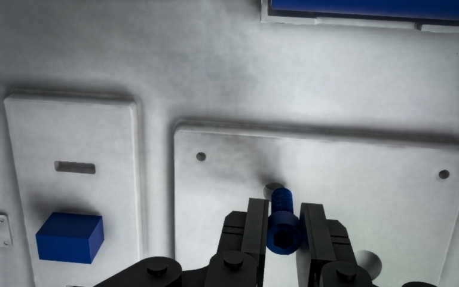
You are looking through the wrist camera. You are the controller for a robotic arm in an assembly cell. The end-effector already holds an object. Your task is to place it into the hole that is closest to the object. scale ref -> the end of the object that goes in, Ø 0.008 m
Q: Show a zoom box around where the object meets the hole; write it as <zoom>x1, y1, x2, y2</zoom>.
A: <zoom>230, 170, 330, 270</zoom>
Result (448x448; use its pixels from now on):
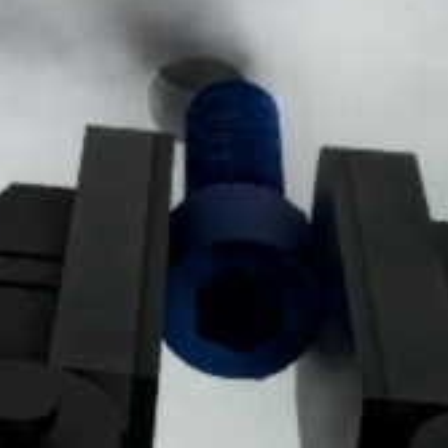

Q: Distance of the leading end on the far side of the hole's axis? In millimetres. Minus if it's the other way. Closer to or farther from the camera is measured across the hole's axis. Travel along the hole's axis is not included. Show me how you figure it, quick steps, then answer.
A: Leading end at (231, 120), hole at (199, 101)
Gap along the axis ≈ 3.8 mm
Pushed straight in, it lands at (231, 97)
Its miss has a component of 3.8 px nearer to the camera
Scale that way ≈ 9.97 px/mm
Offset = 3.8 / 9.97 = 0.4 mm
Answer: -0.4

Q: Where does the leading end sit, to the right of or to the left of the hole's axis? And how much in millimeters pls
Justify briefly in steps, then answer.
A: Leading end at (231, 120), hole at (199, 101)
Gap along the axis ≈ 3.8 mm
Pushed straight in, it lands at (231, 97)
Its miss has a component of 32.5 px to the right
Scale that way ≈ 11.61 px/mm
Offset = 32.5 / 11.61 = 2.8 mm
Answer: right, 2.8 mm
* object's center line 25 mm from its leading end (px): (237, 286)
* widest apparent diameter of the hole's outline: 103 px
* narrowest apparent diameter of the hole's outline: 86 px
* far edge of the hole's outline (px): (199, 145)
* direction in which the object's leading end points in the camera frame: [0.08, -0.40, 0.91]
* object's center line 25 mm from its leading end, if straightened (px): (235, 292)
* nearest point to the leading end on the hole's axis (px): (198, 123)
